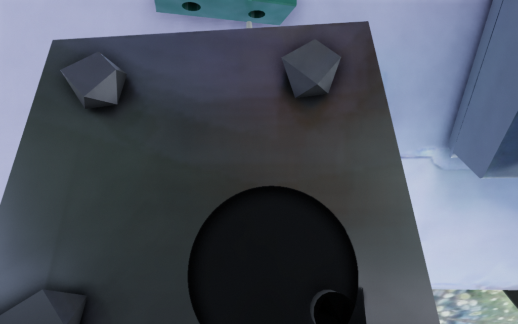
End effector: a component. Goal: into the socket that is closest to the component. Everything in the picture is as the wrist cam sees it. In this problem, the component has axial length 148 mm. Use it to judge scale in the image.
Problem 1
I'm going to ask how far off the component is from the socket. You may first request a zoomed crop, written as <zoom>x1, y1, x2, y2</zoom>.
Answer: <zoom>180, 0, 280, 100</zoom>
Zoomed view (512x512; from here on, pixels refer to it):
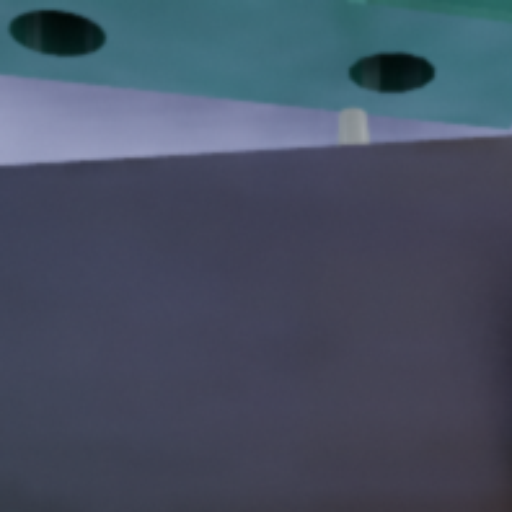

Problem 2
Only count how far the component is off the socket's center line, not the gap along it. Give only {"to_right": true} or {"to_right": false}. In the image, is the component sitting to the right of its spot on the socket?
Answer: {"to_right": false}

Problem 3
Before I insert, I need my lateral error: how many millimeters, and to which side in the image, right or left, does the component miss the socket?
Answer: 3 mm, left
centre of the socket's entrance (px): (392, 73)
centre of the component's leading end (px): (352, 114)
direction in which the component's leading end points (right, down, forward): [-0.04, -1.00, 0.02]
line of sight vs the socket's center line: 66°
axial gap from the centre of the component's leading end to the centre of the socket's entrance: 0.003 m
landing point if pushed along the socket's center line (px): (351, 73)
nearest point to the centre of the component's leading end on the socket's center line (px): (392, 114)
